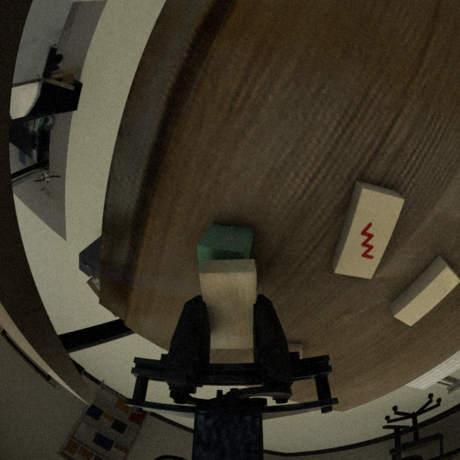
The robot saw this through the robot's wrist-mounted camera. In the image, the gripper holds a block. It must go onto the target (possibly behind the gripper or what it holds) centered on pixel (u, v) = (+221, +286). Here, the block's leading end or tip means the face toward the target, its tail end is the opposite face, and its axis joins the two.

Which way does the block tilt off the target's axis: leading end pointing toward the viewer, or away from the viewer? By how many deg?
away, 12°

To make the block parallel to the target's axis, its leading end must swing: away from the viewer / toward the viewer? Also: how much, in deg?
toward, 12°

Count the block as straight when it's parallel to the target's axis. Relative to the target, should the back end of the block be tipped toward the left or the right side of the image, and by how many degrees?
Toward the left side, 11 degrees

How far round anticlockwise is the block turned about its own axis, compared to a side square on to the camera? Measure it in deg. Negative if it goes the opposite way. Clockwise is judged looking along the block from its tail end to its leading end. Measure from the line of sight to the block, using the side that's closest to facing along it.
4

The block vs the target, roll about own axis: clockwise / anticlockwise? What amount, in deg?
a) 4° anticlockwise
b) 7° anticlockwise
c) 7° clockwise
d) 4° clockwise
a
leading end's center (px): (231, 301)
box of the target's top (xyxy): [195, 245, 245, 318]
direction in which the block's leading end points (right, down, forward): [0.02, -0.35, 0.94]
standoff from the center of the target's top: 11.0 mm
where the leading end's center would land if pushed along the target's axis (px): (235, 289)
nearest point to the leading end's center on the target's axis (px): (216, 297)
